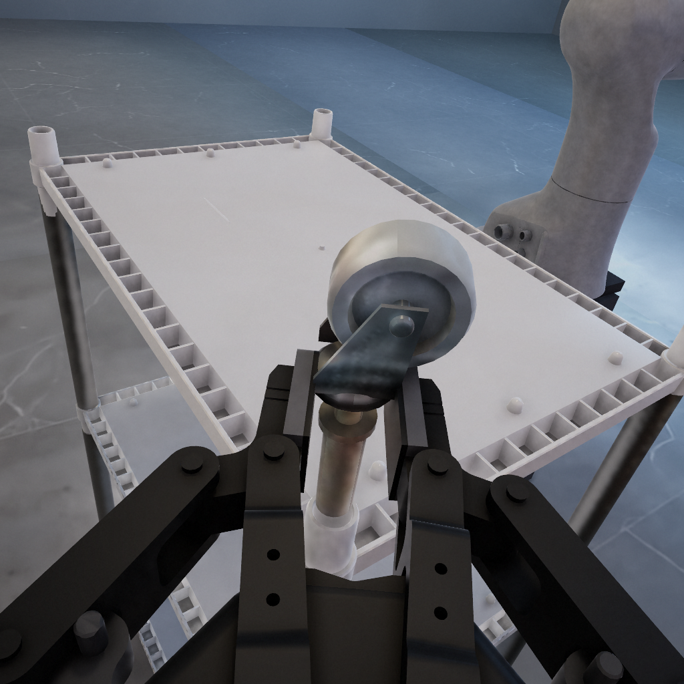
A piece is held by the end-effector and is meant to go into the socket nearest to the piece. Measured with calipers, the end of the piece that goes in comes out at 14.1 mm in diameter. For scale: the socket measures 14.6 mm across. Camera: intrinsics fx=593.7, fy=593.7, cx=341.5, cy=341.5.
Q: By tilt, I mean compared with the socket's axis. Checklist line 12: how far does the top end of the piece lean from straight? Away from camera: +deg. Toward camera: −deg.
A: -6°
